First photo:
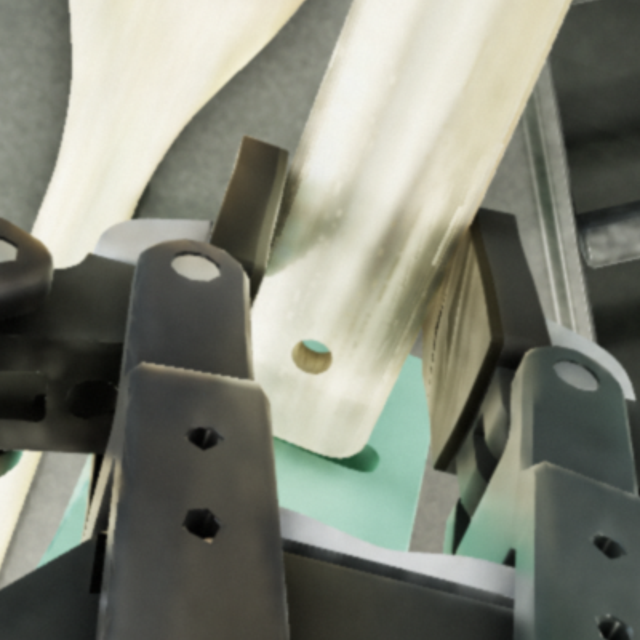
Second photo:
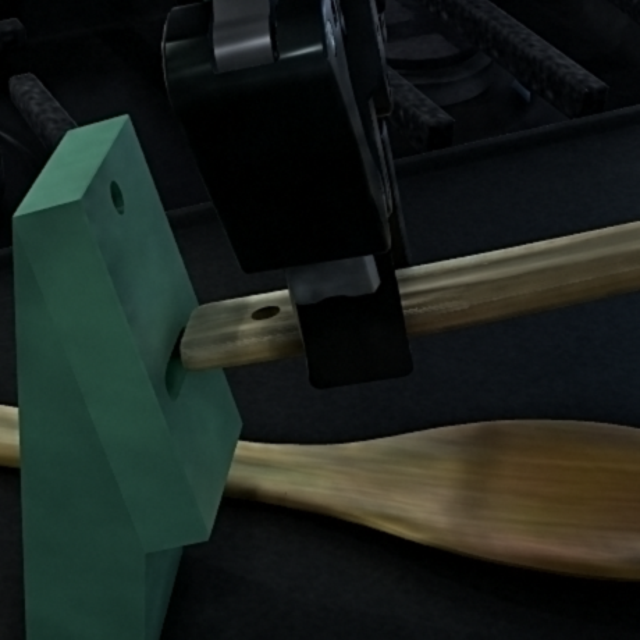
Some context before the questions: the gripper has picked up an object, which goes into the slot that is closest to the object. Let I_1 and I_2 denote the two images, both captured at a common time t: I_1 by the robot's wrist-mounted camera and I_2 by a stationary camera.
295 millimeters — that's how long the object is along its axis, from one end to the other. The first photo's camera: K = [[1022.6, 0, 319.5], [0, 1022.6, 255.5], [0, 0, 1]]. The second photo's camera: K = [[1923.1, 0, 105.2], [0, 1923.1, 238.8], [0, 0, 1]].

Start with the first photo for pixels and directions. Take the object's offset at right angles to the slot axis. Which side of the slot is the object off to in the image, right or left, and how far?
Left, 3.3 mm
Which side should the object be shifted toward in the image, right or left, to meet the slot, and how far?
Right, 3.3 mm
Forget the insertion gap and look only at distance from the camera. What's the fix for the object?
Move it away from the camera.
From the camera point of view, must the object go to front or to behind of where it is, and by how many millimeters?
To behind, 3.4 mm
